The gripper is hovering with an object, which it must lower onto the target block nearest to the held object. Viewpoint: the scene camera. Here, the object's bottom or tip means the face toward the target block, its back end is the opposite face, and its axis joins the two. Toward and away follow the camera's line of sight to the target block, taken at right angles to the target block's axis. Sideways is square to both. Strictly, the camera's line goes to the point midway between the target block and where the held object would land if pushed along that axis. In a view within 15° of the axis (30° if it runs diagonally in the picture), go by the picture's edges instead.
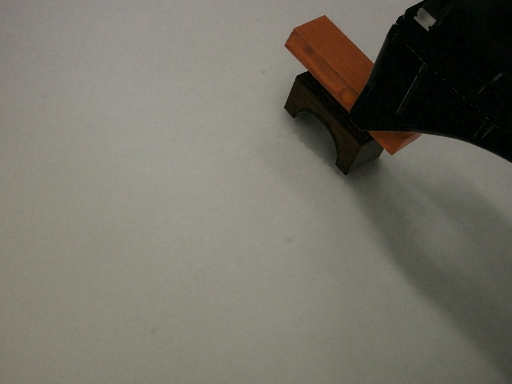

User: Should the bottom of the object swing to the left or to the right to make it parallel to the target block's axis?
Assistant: right

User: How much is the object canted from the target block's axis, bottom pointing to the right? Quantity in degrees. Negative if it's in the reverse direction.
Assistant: -8

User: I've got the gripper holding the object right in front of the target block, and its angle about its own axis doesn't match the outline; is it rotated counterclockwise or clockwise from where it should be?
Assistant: It's rotated 6° counterclockwise from where it should be.

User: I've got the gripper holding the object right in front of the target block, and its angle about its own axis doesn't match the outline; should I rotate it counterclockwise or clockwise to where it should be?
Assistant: Rotate it 6° clockwise.

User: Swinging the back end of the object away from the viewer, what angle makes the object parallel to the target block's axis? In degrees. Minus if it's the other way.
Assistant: -5

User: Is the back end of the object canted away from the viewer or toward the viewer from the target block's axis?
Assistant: away

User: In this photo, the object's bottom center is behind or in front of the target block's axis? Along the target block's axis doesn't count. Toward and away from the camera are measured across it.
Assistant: in front

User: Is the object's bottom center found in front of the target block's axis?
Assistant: yes

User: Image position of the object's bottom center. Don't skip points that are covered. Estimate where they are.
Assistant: [351, 91]

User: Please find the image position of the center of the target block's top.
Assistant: [346, 101]

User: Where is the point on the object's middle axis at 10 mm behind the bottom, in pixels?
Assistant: [359, 79]

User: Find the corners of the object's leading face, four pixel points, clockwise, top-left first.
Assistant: [283, 45], [314, 32], [419, 137], [391, 156]

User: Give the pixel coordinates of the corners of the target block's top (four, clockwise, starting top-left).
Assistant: [295, 75], [332, 59], [397, 127], [361, 146]

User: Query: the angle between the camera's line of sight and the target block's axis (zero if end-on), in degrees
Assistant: 46

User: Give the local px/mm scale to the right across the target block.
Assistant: 1.7

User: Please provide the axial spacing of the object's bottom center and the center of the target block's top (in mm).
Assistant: 12.1

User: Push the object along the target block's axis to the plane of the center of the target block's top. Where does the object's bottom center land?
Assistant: [344, 105]
